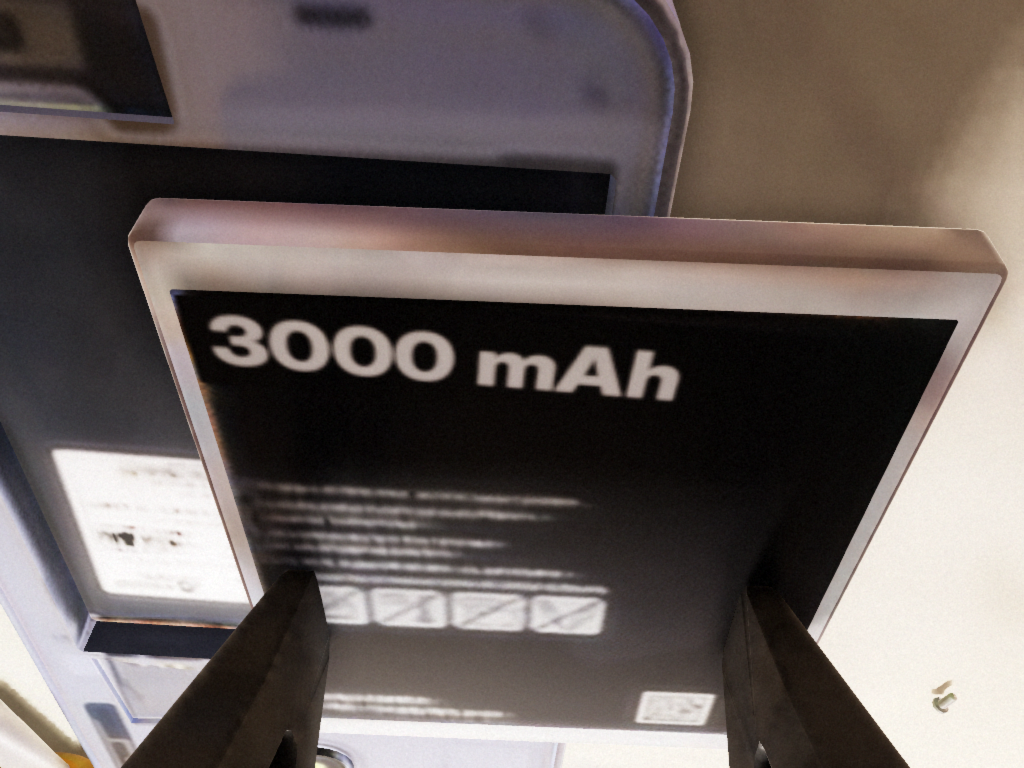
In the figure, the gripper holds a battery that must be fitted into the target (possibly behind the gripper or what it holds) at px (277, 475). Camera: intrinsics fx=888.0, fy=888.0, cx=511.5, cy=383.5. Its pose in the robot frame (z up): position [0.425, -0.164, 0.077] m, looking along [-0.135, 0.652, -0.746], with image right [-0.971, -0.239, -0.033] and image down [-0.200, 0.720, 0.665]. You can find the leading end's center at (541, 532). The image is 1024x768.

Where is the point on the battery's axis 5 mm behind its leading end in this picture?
(541, 572)
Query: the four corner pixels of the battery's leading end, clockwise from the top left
(144, 194), (991, 226), (757, 716), (298, 696)
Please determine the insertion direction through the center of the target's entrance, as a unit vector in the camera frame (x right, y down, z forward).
[0.03, -0.66, 0.75]
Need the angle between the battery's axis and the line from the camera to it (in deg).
54
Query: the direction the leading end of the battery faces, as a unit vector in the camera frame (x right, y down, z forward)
[0.03, -0.70, 0.72]
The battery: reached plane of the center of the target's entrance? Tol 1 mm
No
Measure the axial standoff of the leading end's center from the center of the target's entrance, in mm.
7.0
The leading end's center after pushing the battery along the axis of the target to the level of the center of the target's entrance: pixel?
(542, 482)
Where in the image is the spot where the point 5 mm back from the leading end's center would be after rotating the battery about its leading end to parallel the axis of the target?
(541, 571)
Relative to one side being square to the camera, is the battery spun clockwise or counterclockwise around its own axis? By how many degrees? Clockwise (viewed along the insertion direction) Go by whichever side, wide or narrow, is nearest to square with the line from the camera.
2° clockwise
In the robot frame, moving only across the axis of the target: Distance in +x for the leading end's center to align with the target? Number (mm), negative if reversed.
28.7
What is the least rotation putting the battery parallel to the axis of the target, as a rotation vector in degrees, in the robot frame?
[2, 1, 0]
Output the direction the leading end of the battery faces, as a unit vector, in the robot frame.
[0.01, -0.04, -1.00]
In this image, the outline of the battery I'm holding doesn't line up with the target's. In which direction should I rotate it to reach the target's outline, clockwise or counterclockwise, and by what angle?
Clockwise, 2°.
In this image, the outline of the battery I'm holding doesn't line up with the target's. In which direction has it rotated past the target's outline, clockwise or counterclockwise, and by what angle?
Counterclockwise, 2°.
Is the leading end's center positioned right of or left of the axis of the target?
Right
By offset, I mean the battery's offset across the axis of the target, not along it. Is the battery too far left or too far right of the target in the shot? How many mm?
Right, 29.0 mm
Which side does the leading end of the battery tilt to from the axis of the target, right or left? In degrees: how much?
0°
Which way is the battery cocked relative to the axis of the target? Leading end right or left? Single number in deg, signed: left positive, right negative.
0
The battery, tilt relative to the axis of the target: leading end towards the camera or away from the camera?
Towards
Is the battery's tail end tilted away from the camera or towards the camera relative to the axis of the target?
Away
